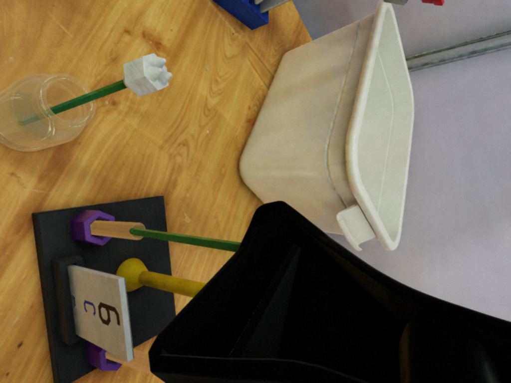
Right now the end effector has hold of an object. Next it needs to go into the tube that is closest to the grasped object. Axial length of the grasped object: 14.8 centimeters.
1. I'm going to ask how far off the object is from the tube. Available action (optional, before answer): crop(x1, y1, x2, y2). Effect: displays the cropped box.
crop(80, 180, 180, 280)
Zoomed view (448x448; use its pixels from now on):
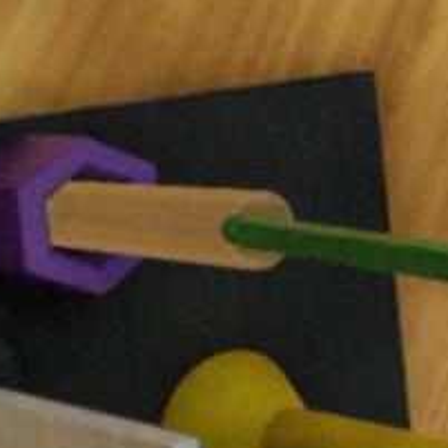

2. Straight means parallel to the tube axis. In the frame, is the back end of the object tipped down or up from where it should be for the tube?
down

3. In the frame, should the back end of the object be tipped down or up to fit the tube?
up

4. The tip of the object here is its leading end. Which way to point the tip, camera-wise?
Toward the camera.

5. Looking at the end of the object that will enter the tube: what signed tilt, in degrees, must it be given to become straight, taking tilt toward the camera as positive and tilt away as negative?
3.1°

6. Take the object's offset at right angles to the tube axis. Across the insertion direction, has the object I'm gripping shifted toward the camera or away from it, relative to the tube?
It has shifted toward the camera.

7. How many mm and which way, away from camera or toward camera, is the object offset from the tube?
10 mm toward the camera.

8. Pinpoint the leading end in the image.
(229, 228)

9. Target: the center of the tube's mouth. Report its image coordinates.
(260, 230)

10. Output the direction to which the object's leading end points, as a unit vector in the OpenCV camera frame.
[-0.76, 0.00, 0.65]

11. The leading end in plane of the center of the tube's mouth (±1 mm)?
no

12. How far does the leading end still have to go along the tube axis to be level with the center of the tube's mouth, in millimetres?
7 mm

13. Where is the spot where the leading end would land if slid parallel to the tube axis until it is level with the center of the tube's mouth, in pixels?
(204, 226)

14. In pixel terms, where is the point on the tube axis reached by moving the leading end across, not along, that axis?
(286, 232)
